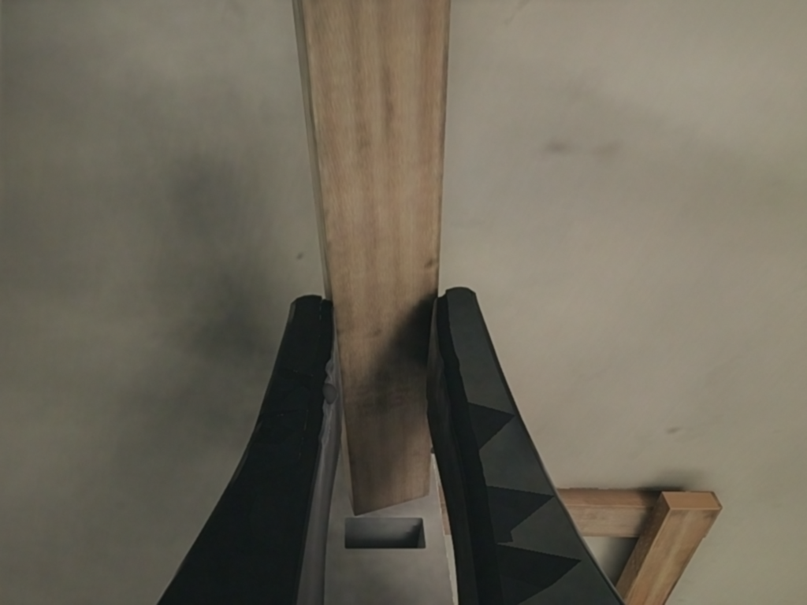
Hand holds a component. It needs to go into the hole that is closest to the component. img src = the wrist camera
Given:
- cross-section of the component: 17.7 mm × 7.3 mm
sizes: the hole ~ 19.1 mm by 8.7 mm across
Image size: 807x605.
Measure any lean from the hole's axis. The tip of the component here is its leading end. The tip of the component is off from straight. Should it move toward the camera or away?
toward
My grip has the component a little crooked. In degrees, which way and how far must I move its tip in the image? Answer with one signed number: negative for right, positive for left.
5°
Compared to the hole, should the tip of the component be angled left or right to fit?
Left.
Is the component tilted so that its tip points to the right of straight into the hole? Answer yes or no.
yes
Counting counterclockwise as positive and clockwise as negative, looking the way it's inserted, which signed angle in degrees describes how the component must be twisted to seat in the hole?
-14°
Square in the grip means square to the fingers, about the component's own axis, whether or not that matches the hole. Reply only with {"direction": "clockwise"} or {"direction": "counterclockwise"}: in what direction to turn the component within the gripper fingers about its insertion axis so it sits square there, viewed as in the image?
{"direction": "clockwise"}
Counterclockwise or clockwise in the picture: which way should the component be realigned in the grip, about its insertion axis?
clockwise
